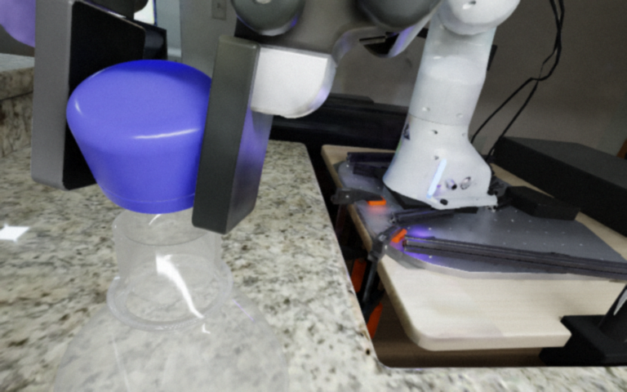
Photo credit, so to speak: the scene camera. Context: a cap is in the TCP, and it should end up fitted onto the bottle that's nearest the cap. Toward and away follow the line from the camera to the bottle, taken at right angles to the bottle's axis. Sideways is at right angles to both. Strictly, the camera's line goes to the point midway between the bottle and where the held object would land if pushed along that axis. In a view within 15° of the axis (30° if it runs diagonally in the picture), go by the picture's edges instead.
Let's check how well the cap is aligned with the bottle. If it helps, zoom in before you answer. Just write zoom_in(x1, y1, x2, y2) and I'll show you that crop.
zoom_in(80, 40, 340, 300)
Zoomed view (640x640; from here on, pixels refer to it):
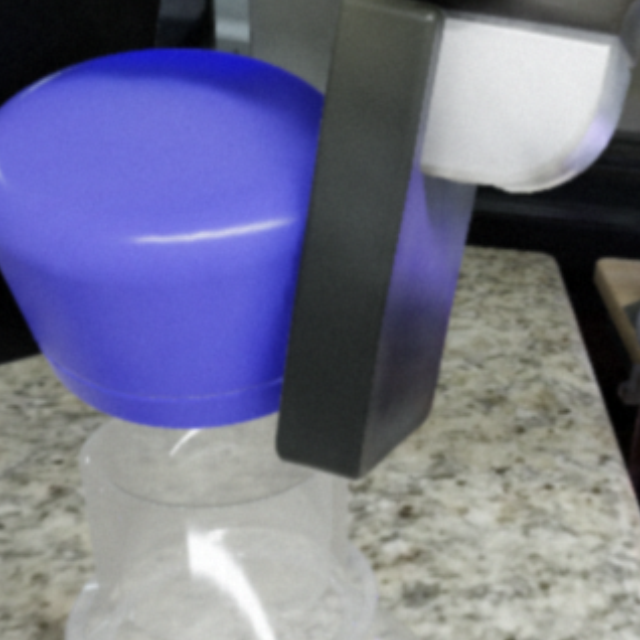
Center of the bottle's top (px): (221, 443)
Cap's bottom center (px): (219, 306)
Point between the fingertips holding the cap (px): (180, 394)
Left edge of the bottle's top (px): (77, 454)
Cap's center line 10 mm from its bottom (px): (194, 225)
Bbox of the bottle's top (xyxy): [79, 386, 349, 517]
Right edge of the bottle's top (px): (349, 433)
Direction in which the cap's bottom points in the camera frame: [-0.13, 0.63, 0.76]
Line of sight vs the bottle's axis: 59 degrees
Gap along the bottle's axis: 14 mm
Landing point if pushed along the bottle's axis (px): (227, 435)
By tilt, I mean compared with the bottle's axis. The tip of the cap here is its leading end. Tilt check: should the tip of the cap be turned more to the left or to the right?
left
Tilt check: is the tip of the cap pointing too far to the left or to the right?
right
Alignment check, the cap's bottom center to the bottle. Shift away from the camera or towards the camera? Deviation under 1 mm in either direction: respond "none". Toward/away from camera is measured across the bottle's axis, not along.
Towards
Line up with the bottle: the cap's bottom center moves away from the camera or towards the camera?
Towards
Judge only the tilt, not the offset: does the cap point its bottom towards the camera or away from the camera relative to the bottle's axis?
Away
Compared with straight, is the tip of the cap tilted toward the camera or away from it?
The tip is tilted 22° away from the camera.
